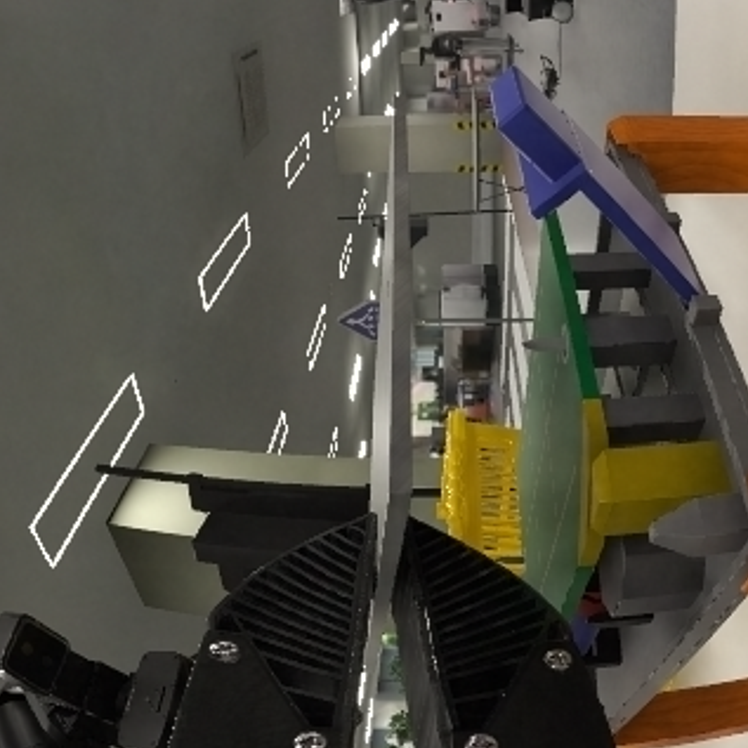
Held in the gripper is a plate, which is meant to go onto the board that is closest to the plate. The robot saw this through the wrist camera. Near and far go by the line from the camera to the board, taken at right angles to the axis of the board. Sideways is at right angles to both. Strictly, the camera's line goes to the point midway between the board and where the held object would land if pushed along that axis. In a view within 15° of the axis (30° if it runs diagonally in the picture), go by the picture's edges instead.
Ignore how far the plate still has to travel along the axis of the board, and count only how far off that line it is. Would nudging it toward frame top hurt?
Yes
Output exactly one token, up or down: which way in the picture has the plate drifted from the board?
up
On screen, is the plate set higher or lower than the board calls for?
higher
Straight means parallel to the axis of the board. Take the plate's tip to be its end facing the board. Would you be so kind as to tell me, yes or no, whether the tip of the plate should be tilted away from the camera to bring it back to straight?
No
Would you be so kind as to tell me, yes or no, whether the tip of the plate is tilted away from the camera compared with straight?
Yes
